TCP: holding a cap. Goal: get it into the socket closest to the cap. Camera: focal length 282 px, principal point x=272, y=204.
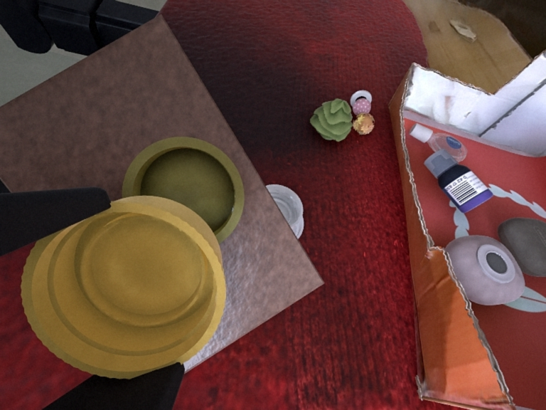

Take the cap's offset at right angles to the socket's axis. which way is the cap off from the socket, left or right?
left
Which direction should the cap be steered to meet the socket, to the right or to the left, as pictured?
It should be steered to the right.
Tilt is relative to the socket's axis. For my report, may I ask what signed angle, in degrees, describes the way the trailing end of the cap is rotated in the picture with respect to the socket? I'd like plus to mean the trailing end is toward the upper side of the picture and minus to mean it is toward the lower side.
-4°
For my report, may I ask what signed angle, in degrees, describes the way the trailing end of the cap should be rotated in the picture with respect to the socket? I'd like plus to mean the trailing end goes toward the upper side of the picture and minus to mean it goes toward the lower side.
+4°
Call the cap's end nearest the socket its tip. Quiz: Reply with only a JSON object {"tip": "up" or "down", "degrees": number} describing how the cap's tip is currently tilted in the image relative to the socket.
{"tip": "up", "degrees": 4}
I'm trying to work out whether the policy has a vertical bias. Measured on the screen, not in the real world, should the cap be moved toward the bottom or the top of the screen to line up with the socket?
Top
